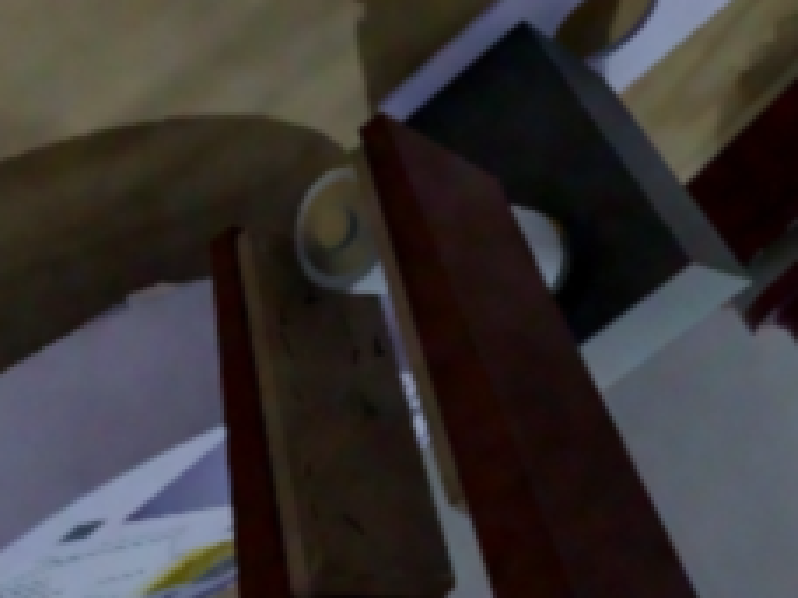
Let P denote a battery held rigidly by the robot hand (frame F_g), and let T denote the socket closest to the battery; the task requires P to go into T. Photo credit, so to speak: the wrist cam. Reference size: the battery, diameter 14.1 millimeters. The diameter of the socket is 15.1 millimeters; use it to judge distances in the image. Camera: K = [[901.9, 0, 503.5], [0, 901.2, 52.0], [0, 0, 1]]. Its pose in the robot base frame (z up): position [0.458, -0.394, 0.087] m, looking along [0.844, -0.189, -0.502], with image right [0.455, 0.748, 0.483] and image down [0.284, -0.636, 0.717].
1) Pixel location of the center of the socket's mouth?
[543, 277]
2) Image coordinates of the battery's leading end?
[532, 256]
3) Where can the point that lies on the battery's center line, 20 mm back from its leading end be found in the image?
[467, 246]
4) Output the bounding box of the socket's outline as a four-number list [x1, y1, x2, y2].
[502, 230, 586, 325]
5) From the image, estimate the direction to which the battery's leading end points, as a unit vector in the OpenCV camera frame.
[0.48, 0.26, 0.84]
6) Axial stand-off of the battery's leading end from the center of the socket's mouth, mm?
4.5 mm
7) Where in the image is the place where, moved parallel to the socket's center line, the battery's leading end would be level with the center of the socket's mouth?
[544, 259]
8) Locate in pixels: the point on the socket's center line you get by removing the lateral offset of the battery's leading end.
[531, 274]
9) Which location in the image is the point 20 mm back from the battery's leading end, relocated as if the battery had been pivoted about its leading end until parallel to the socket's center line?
[471, 243]
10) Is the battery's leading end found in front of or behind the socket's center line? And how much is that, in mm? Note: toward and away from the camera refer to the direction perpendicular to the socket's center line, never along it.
0.4 mm behind
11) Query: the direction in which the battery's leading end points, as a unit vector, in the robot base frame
[1.00, 0.04, 0.00]
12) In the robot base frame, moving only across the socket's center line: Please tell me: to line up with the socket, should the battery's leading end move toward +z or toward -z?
+z
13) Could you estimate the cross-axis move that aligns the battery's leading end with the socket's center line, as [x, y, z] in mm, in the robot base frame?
[0.0, -1.7, 2.3]
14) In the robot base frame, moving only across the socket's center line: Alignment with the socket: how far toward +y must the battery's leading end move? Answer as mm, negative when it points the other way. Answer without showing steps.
-1.7
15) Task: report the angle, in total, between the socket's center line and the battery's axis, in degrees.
2
